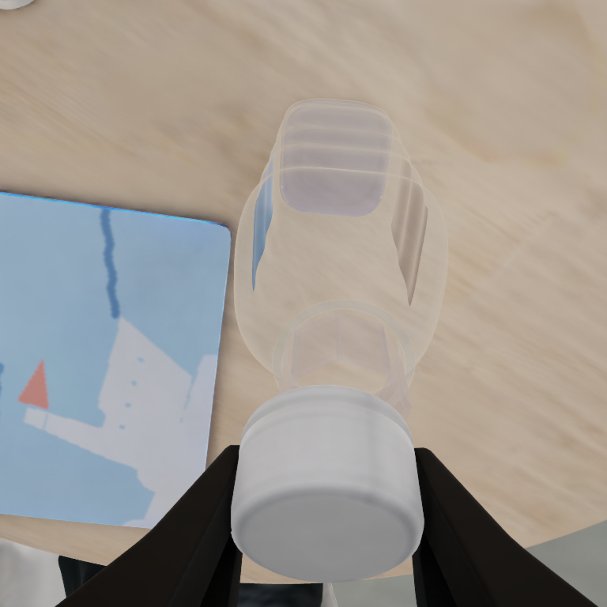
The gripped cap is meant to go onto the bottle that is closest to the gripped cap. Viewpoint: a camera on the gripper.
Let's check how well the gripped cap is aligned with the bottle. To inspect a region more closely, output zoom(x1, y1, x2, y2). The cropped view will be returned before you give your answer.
zoom(140, 220, 490, 570)
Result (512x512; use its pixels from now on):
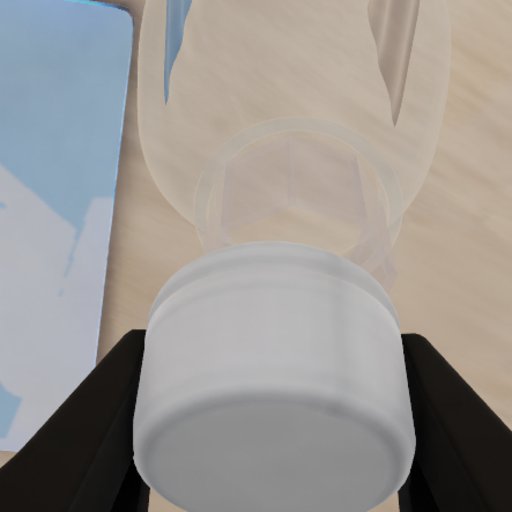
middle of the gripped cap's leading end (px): (273, 315)
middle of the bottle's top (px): (297, 280)
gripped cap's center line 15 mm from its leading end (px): (271, 417)
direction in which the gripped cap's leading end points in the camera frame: [0.04, -0.63, 0.78]
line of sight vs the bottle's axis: 39°
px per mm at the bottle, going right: 7.3
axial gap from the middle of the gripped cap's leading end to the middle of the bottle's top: 5 mm
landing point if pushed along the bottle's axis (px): (272, 289)
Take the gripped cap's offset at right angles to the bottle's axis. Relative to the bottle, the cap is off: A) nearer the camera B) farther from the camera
B
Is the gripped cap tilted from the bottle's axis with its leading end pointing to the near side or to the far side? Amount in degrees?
11° to the near side
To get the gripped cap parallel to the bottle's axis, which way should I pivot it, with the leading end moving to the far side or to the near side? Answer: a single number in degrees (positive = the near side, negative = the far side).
-11
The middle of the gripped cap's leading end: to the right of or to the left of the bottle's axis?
left
